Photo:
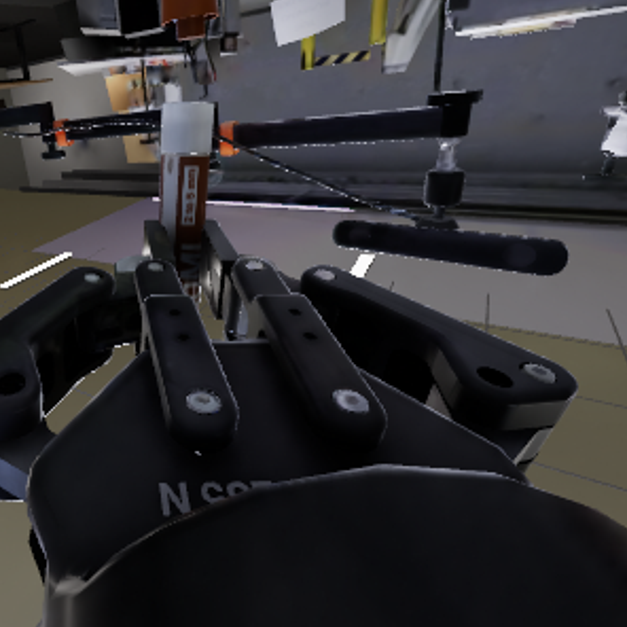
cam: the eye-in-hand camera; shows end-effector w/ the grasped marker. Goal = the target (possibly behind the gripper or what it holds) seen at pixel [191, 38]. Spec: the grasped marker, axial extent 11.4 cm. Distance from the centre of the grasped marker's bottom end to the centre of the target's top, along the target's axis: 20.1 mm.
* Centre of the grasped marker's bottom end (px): (188, 103)
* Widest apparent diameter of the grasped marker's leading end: 52 px
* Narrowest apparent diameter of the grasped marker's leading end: 2 px
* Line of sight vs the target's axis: 85°
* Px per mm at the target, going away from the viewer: 0.3
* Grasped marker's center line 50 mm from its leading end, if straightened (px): (198, 239)
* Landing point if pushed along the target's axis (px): (183, 39)
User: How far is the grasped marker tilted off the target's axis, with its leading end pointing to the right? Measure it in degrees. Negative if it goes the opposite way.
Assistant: 8
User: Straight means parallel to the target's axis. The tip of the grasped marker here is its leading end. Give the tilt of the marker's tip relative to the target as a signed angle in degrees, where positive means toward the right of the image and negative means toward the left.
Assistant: +8°
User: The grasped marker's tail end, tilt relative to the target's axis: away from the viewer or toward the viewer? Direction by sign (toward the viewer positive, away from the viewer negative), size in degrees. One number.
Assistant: 4
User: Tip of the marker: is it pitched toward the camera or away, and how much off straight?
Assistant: Away, 4°
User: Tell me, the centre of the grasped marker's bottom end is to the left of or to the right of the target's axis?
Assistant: Left
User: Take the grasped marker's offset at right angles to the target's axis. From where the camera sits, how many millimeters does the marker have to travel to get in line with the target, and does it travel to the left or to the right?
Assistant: 2.6 mm, to the right
